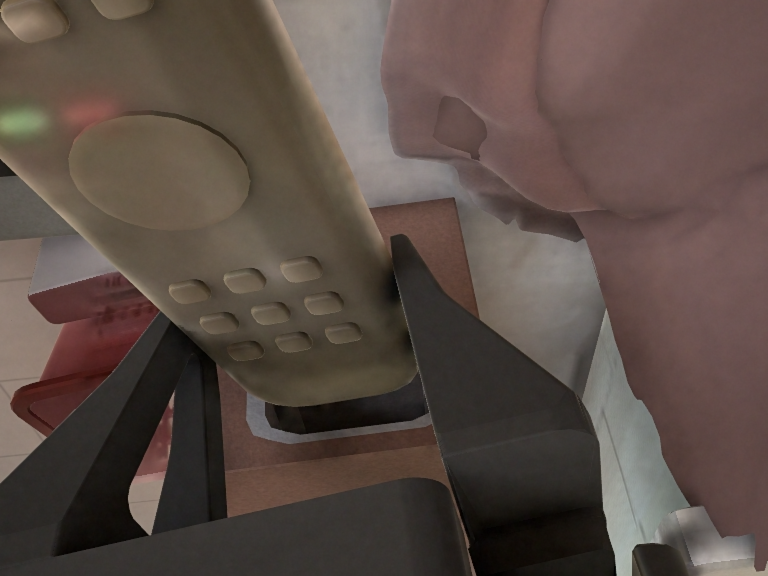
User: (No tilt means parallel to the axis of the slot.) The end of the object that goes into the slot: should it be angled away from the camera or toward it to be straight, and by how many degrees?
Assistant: Toward the camera, 4°
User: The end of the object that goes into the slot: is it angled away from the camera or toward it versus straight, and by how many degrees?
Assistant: Away from the camera, 4°
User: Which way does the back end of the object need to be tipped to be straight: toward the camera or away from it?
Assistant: The back end needs to be tipped away from the camera.
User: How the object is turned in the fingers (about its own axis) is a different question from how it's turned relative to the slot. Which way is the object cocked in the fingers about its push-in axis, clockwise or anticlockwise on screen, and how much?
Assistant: clockwise, 7°
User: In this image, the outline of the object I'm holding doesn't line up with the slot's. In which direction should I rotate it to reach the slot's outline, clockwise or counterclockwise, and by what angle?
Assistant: Counterclockwise, 4°.
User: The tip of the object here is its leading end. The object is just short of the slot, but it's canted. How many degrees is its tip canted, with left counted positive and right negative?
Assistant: -12°
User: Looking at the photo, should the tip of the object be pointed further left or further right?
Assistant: It should be pointed further left.
